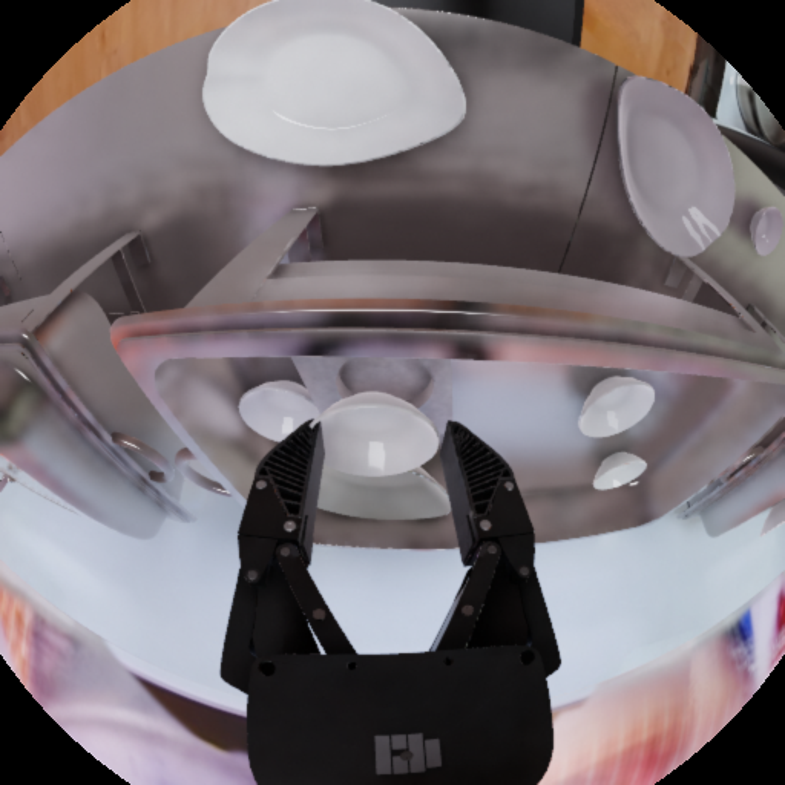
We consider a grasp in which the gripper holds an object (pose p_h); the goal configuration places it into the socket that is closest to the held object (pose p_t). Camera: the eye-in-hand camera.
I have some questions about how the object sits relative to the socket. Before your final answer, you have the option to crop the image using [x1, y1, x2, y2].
[280, 250, 510, 480]
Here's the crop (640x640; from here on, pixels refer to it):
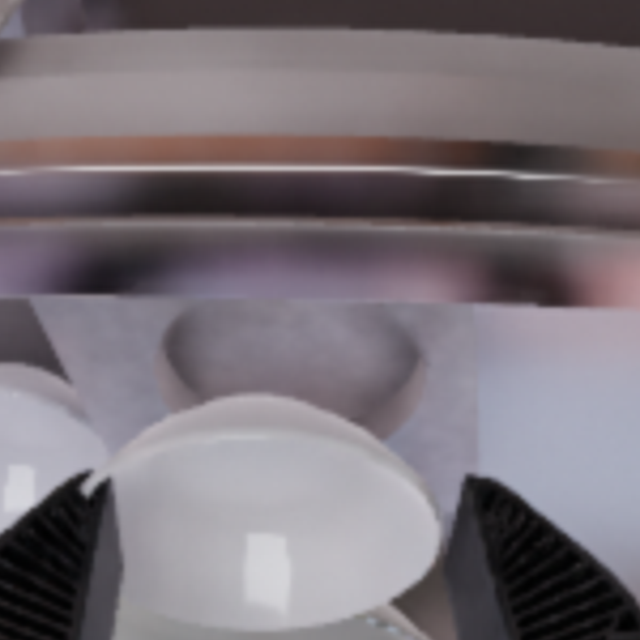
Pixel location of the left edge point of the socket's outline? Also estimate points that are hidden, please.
(153, 371)
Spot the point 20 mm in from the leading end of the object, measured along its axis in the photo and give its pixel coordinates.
(256, 533)
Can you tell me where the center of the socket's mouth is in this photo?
(289, 381)
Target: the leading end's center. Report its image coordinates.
(257, 450)
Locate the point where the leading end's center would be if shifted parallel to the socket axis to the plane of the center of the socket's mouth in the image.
(262, 397)
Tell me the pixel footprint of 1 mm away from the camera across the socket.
3.2
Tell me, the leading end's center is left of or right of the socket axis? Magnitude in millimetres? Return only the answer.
left, 5.5 mm
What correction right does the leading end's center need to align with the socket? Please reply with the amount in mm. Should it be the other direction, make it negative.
+5.5
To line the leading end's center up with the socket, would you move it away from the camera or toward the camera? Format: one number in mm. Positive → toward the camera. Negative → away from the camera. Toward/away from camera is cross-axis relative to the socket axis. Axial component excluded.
+5.8
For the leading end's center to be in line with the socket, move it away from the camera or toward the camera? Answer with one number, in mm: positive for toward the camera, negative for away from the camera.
+5.8
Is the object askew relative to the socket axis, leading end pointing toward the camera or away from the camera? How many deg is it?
0°
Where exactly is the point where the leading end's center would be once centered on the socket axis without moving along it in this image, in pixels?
(285, 434)
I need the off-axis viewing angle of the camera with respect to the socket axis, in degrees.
48°
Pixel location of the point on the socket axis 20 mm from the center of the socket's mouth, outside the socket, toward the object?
(284, 457)
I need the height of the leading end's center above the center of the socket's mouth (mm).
14.3 mm
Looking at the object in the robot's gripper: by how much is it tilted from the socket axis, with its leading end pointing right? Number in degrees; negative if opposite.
-3
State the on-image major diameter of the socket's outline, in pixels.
272 px
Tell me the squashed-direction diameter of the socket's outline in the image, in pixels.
182 px
